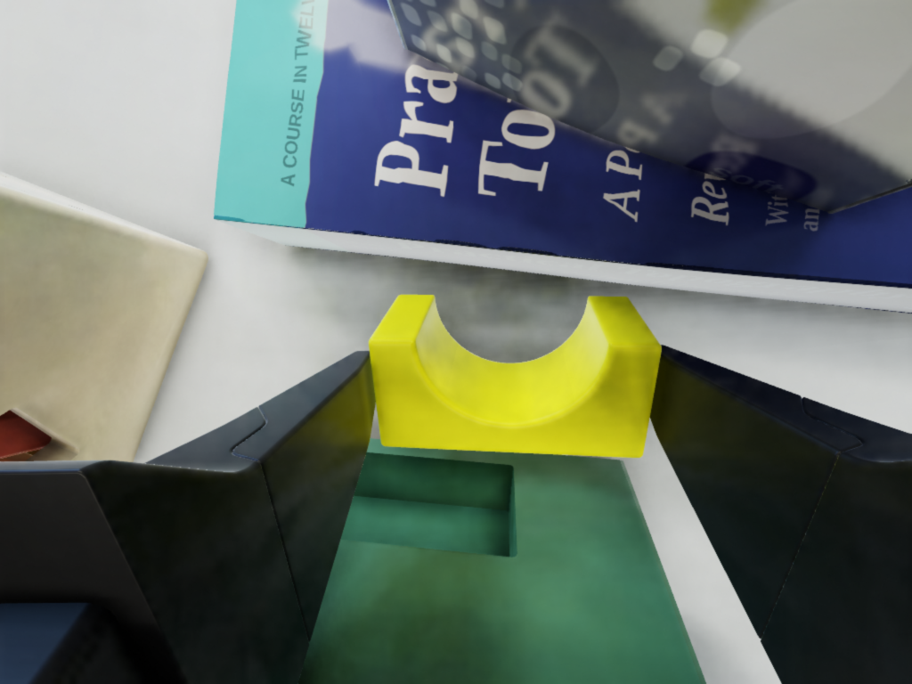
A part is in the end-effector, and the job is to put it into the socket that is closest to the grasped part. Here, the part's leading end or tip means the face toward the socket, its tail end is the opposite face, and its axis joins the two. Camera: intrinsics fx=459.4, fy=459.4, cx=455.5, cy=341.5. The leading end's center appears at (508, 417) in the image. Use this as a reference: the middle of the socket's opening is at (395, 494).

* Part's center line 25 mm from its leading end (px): (509, 328)
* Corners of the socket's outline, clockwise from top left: (303, 446), (513, 465), (517, 557), (250, 530)
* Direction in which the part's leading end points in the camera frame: [0.03, 0.91, 0.42]
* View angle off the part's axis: 56°
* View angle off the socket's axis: 47°
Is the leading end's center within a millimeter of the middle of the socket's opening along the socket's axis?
No
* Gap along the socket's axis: 19.6 mm
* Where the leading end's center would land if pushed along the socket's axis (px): (502, 477)
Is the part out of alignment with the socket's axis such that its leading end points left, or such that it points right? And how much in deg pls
Right, 4°
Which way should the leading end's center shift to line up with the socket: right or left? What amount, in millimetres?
Left, 28.2 mm
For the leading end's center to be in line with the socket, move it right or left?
Left
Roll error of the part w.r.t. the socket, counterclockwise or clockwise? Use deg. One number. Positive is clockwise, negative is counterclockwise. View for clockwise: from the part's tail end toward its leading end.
1
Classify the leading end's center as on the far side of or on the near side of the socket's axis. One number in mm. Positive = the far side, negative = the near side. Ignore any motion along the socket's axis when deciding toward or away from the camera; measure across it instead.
8.1
